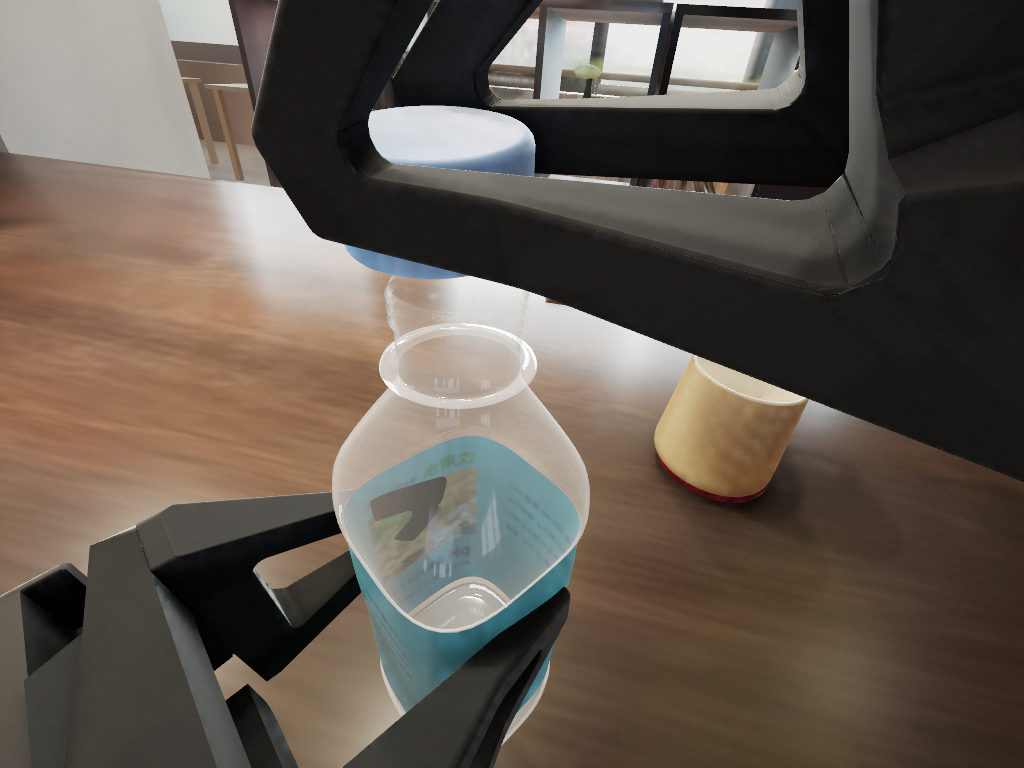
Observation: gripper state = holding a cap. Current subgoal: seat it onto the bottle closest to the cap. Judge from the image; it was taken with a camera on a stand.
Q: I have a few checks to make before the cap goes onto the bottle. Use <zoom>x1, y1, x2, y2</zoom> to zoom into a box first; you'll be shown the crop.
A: <zoom>280, 40, 630, 390</zoom>
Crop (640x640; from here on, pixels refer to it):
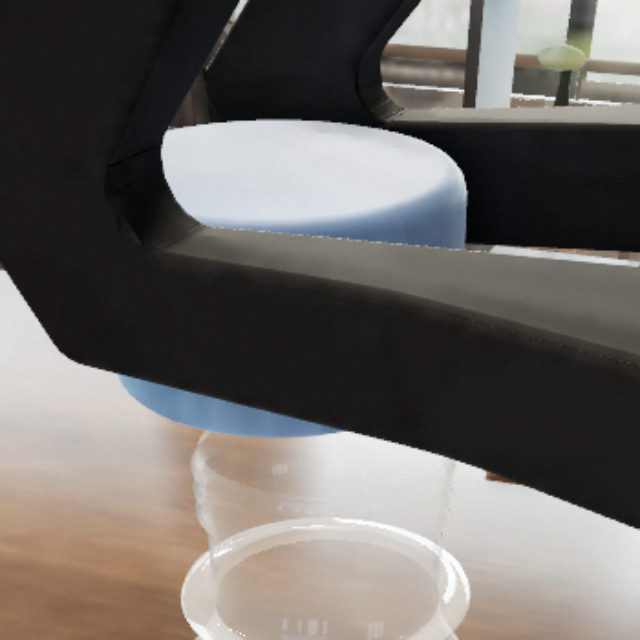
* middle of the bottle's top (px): [327, 448]
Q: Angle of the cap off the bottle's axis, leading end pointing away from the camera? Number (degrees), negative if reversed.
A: 9
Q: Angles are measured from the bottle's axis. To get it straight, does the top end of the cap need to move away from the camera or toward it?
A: Away
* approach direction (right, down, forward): [-0.06, 0.82, 0.57]
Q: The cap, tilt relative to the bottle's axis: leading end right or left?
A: right
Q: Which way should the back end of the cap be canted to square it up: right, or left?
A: It should be canted right.
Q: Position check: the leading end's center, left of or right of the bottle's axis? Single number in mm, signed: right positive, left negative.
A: -3.2
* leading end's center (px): [291, 353]
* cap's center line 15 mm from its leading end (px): [274, 172]
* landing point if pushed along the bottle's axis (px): [294, 460]
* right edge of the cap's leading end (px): [458, 349]
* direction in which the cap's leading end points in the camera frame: [-0.02, 0.72, 0.69]
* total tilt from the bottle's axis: 9°
